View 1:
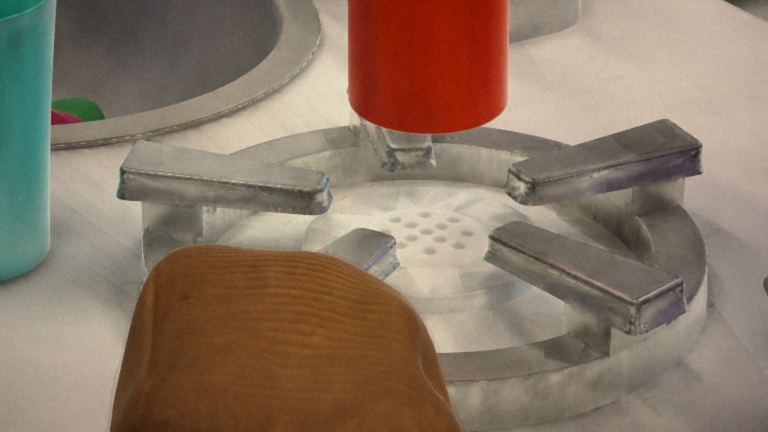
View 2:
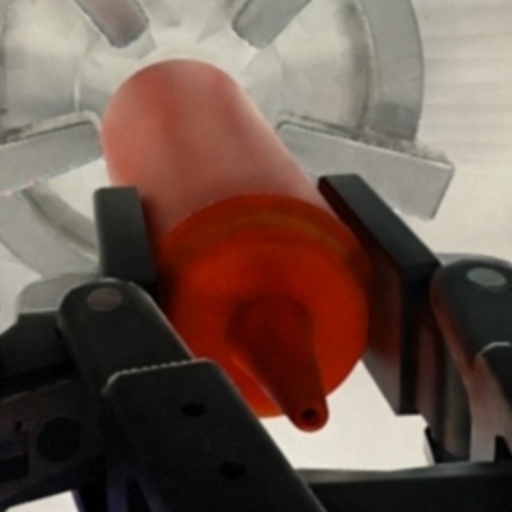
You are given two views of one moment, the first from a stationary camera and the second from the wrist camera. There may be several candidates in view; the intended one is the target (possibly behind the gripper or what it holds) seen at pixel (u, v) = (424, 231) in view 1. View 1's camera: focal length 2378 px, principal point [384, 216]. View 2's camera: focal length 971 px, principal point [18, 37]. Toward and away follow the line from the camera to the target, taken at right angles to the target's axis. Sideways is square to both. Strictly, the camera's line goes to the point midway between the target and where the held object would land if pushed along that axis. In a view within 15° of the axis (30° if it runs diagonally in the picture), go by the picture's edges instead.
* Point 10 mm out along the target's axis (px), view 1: [425, 192]
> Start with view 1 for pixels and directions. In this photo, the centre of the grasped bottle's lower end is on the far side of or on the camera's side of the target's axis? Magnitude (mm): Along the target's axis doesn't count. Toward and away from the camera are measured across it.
Camera's side, 7 mm
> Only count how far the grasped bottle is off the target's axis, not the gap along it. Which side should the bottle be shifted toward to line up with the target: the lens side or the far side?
the far side
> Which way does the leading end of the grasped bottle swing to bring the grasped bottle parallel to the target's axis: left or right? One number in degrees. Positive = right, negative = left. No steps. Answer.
-1
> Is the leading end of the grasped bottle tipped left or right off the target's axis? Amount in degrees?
Right, 1°
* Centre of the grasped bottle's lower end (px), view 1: [428, 102]
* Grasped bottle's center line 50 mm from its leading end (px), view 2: [214, 215]
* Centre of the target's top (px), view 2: [182, 99]
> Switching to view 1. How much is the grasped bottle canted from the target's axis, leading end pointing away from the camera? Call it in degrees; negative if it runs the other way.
1
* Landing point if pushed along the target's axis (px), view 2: [159, 88]
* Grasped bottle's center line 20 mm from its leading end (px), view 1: [428, 19]
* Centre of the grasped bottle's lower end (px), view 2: [177, 131]
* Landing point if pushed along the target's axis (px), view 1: [424, 245]
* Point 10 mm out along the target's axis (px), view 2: [187, 110]
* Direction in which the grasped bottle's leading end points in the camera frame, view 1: [0.00, 0.89, 0.46]
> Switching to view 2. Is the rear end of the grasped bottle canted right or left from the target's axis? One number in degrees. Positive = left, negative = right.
0
